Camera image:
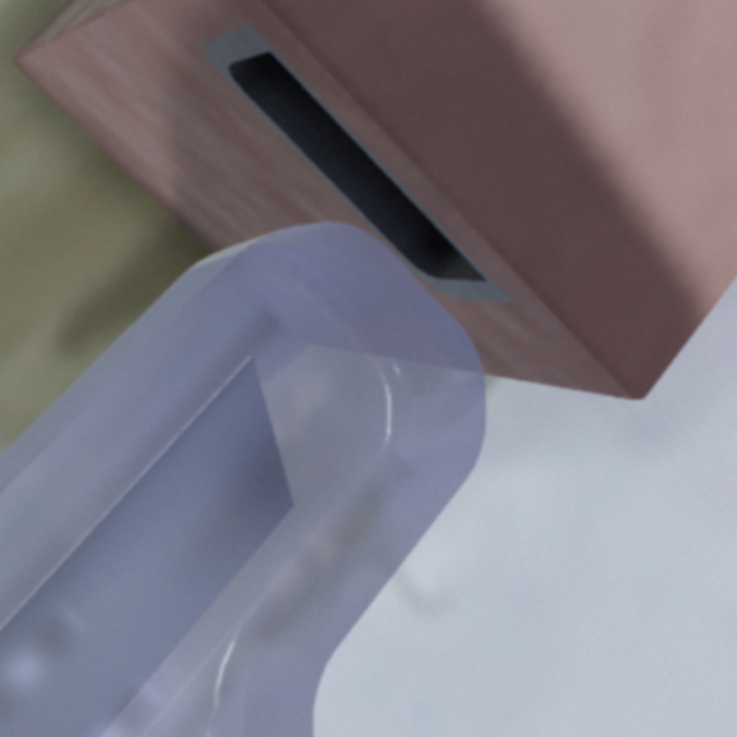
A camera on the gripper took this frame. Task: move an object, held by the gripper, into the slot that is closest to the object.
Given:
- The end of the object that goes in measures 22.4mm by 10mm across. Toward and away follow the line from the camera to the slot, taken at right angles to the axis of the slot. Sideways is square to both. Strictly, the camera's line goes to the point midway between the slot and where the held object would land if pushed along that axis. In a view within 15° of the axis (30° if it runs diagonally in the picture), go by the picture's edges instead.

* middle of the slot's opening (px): (354, 174)
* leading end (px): (394, 301)
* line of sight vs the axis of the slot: 73°
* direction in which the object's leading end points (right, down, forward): [0.53, -0.68, 0.50]
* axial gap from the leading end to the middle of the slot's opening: 6.6 mm
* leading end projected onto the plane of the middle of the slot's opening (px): (451, 233)
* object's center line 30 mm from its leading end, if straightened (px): (106, 643)
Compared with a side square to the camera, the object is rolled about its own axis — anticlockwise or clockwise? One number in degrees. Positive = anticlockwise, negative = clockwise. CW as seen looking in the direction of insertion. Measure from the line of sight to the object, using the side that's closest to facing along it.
-19
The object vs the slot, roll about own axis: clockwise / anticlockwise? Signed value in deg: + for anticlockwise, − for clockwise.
1
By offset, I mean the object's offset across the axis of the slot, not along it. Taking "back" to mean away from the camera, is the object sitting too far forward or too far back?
too far forward
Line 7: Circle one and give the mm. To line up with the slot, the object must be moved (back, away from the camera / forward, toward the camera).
Back, away from the camera, 4.6 mm
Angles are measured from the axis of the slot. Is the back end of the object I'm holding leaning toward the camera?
Yes.
